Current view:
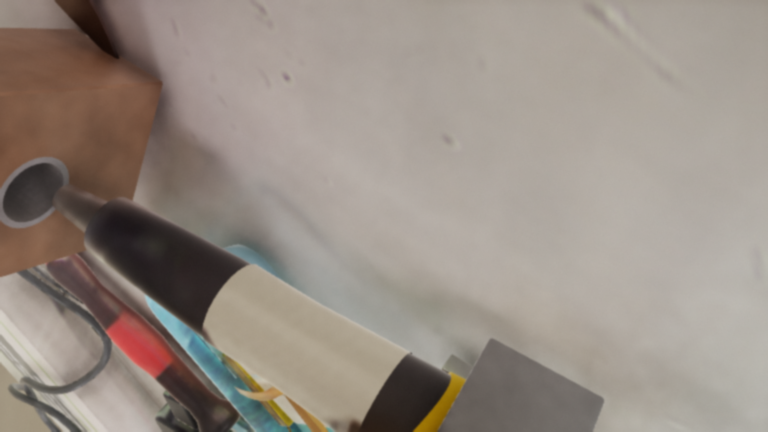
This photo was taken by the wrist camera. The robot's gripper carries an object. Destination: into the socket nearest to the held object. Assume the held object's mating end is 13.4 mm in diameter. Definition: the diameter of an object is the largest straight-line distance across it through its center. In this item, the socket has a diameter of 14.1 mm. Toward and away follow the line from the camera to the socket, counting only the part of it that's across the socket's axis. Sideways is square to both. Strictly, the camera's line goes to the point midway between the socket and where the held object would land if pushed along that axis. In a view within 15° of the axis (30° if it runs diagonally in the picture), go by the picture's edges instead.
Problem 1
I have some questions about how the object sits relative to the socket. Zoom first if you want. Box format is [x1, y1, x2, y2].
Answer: [0, 30, 360, 390]
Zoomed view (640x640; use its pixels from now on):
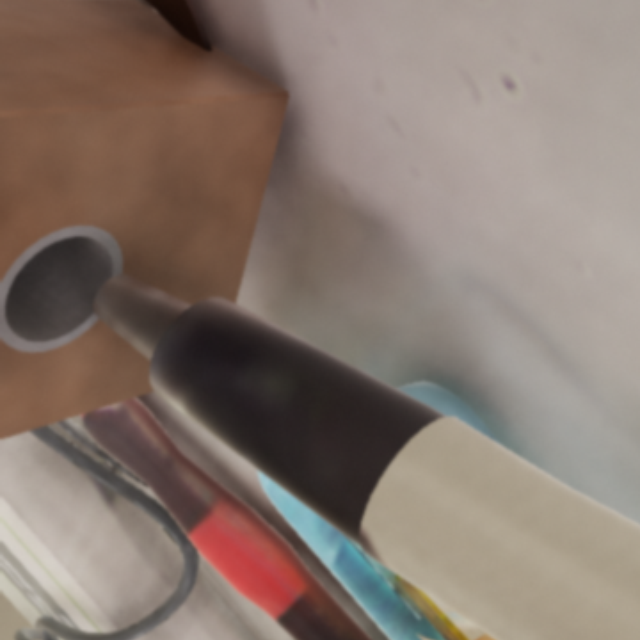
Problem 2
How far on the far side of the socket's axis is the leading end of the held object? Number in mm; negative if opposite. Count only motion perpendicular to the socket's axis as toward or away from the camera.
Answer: 2.0
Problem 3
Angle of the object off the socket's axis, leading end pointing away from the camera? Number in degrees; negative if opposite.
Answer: -1
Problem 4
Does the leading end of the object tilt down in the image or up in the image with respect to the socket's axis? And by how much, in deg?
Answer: down, 3°
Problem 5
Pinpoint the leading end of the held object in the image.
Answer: (114, 296)
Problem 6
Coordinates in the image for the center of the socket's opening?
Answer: (60, 289)
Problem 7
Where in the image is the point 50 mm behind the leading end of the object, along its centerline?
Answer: (450, 509)
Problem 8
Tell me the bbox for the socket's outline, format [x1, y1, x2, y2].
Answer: [4, 236, 112, 341]
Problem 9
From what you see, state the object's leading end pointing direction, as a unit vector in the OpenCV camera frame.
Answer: [-0.84, -0.46, 0.27]
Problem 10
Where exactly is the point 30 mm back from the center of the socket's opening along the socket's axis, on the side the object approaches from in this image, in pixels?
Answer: (243, 421)
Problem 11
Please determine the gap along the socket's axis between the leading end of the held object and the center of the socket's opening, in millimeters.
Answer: 4.8 mm
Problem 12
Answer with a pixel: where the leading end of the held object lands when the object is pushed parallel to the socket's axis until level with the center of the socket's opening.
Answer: (86, 277)
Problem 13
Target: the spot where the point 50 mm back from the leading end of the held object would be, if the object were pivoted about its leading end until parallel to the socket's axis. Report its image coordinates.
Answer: (435, 525)
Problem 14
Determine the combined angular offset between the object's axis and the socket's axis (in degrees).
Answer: 3°
